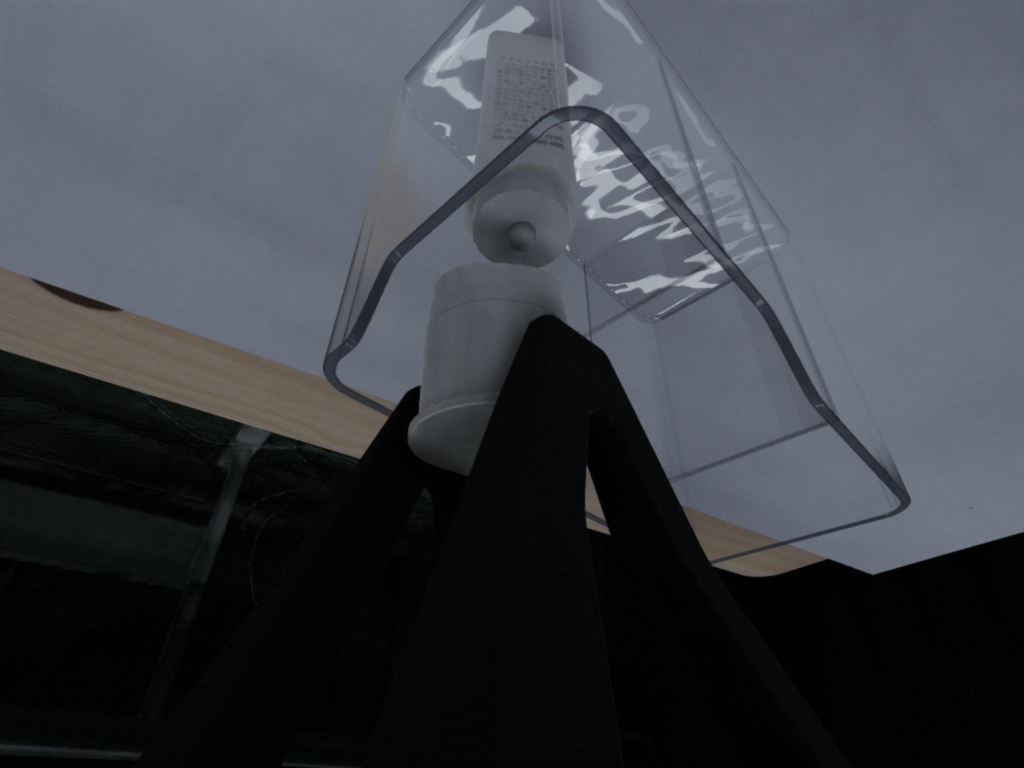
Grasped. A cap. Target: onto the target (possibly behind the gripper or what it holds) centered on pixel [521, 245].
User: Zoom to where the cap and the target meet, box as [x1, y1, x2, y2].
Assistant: [370, 140, 640, 410]
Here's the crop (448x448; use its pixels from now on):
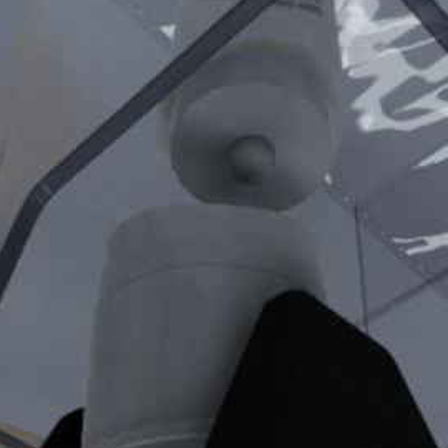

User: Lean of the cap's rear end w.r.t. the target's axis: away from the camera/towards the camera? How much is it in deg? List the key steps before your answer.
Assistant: If it were straight, the cap would be seen about 45° from end-on
It's seen about 52° from end-on
Its rear end leans 52 - 45 = 7° away from the camera, so its leading end points towards the camera
So: away, 7 deg

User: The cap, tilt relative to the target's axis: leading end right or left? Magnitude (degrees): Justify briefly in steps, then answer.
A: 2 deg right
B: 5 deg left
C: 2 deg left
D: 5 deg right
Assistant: Leading end at [211, 277]
10 mm back along its center line: [211, 357]
If it were straight, that would be at [208, 350]
The difference has a component of 3.1 px right
At about 10.14 px/mm, that's 3.1 / 10.14 = 0.3 mm
Its rear end leans asin(0.3 / 10) = 2° that way, so its leading end points left
So: C

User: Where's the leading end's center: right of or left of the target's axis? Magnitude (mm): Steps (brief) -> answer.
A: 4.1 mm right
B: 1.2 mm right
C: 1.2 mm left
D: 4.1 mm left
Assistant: Leading end at [211, 277], target at [251, 175]
Gap along the axis ≈ 16.1 mm
Pushed straight on, it lands at [215, 177]
Its miss has a component of 36.1 px left
Scale that way ≈ 8.73 px/mm
Offset = 36.1 / 8.73 = 4.1 mm
So: D
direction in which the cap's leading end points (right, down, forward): [-0.02, -0.86, 0.51]
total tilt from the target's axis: 7 deg
